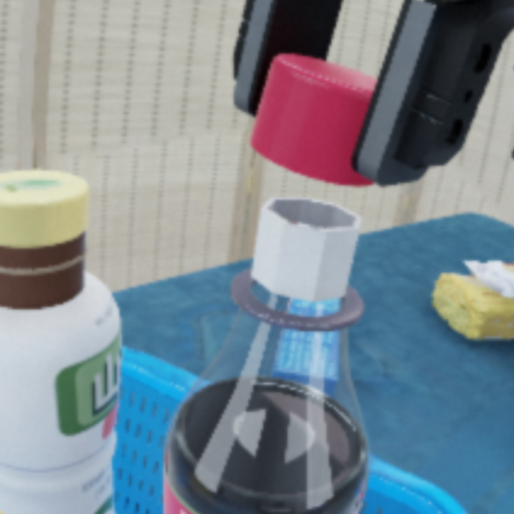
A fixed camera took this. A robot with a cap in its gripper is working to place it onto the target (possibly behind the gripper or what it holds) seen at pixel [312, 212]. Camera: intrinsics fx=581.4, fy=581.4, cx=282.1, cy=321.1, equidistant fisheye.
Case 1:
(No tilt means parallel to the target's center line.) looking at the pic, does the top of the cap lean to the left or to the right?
right

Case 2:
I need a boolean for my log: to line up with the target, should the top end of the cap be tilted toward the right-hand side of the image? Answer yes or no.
no

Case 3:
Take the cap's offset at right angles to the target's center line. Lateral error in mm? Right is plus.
-1.9 mm

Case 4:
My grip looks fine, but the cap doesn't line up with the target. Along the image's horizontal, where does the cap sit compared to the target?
To the left of it.

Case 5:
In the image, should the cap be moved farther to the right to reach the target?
Yes

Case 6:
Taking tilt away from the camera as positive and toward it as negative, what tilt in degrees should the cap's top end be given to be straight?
+5°

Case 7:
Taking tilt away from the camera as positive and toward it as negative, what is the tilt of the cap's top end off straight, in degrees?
-5°
